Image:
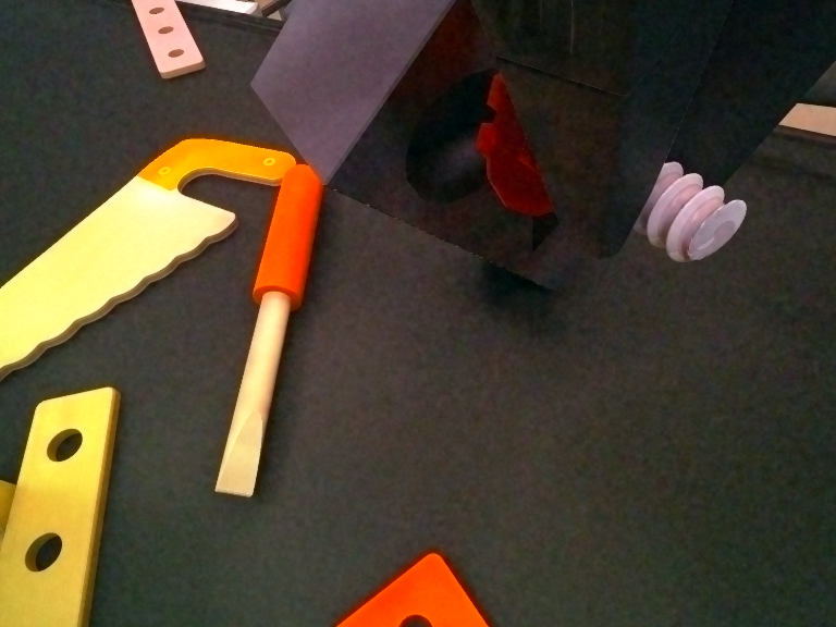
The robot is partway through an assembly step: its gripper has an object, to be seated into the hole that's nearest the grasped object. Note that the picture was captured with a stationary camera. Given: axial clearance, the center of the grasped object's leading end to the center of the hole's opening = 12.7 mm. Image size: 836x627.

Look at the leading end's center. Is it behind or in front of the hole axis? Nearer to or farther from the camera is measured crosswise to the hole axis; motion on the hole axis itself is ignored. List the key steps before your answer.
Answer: Leading end at [530, 115], hole at [468, 142]
Gap along the axis ≈ 12.7 mm
Pushed straight in, it lands at [495, 87]
Its miss has a component of 11.8 px toward the viewer
Scale that way ≈ 2.88 px/mm
Offset = 11.8 / 2.88 = 4.1 mm
So: In front
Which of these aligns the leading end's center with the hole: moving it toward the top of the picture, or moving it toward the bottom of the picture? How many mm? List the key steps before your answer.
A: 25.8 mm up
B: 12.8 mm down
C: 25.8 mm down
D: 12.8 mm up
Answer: Leading end at [530, 115], hole at [468, 142]
Gap along the axis ≈ 12.7 mm
Pushed straight in, it lands at [495, 87]
Its miss has a component of 59.4 px toward the top of the picture
Scale that way ≈ 4.63 px/mm
Offset = 59.4 / 4.63 = 12.8 mm
So: B
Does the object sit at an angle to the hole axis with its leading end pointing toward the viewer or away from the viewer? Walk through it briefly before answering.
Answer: If it were straight, the object would be seen about 53° from end-on
It's seen about 41° from end-on
Its tail end leans 53 - 41 = 12° toward the viewer, so its leading end points away from the viewer
So: Away
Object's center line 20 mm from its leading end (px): [590, 154]
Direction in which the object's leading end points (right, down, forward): [-0.39, -0.64, 0.67]
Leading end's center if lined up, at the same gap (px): [499, 171]
